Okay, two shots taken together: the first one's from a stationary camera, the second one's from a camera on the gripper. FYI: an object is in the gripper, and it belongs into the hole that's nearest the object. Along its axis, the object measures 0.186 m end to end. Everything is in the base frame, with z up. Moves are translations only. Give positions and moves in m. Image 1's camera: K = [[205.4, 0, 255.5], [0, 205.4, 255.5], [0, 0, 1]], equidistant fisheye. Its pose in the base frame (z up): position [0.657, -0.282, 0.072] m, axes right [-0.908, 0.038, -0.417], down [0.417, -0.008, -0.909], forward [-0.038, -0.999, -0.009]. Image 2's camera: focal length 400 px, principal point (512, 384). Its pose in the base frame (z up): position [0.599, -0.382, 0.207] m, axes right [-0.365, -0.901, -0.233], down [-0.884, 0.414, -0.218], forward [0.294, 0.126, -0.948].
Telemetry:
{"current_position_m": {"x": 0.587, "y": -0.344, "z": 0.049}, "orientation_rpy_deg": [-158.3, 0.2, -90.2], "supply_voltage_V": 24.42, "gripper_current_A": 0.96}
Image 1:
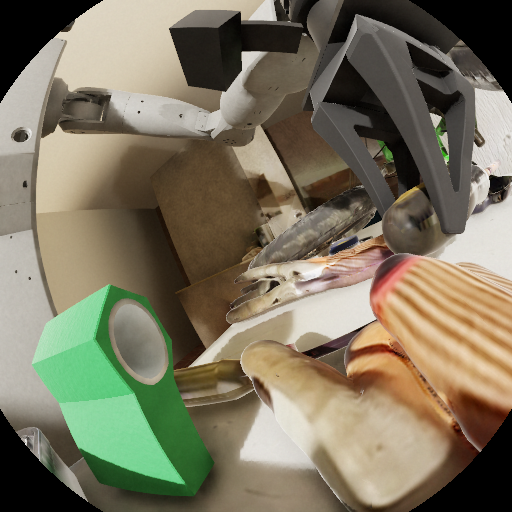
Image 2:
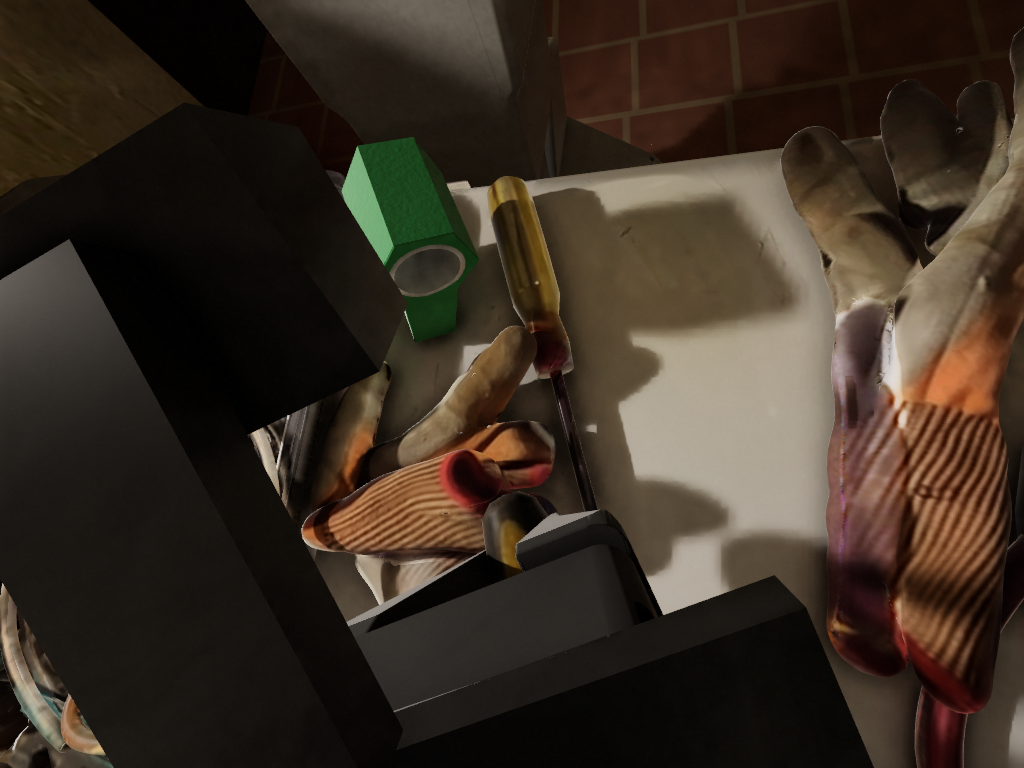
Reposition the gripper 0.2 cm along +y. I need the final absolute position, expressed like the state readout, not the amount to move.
{"x": 0.587, "y": -0.342, "z": 0.049}
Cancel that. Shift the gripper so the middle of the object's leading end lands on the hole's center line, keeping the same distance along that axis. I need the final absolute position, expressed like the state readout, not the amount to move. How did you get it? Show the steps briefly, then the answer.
Now at {"x": 0.587, "y": -0.344, "z": 0.049}
Move by {"x": 0.000, "y": -0.005, "z": 0.005}
x: 0.587 + 0.000 = 0.587
y: -0.344 - 0.005 = -0.349
z: 0.049 + 0.005 = 0.054
So: {"x": 0.587, "y": -0.349, "z": 0.054}
